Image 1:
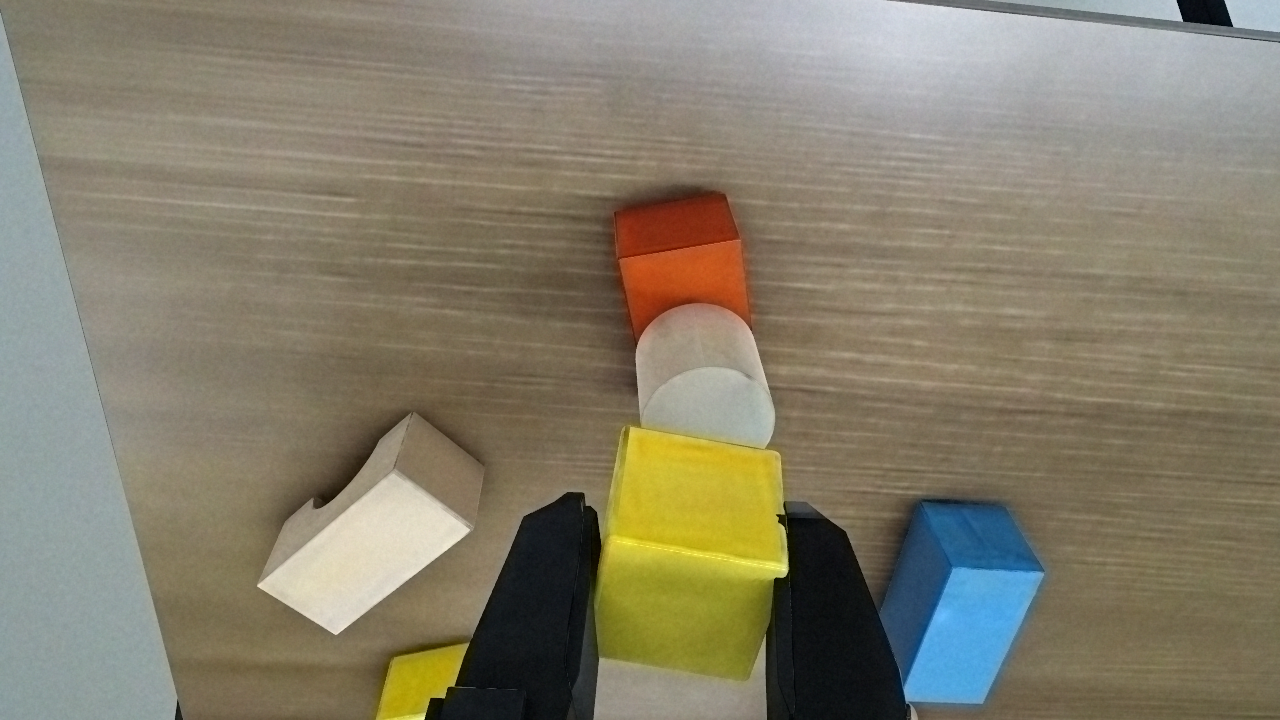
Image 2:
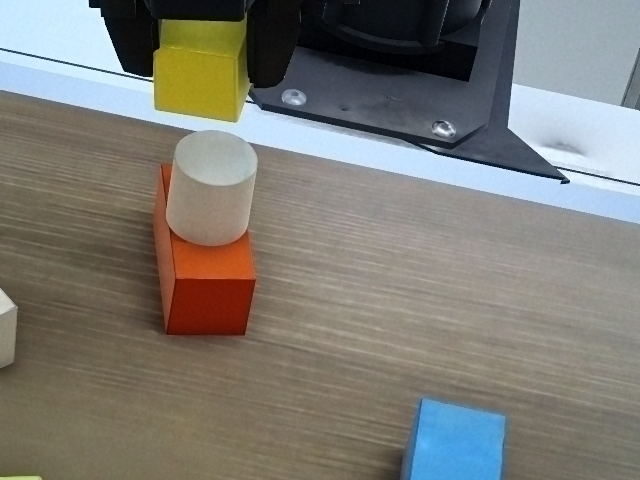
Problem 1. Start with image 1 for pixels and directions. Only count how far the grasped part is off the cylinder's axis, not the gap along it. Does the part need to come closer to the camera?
No.
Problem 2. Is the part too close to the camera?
Yes.
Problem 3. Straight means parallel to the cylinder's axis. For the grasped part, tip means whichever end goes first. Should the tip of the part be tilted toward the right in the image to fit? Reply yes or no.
no
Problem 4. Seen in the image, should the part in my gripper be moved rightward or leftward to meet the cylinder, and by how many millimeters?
Rightward, 6.6 mm
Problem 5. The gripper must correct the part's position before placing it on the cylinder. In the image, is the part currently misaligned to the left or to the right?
To the left
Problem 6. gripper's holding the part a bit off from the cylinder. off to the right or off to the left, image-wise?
to the left
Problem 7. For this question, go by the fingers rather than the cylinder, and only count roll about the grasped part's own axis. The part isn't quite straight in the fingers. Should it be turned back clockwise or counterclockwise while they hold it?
It should be turned back counterclockwise, 11 degrees.
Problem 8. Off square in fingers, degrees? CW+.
+11°
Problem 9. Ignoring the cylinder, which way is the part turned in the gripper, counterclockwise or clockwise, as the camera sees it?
It's turned clockwise in the gripper.
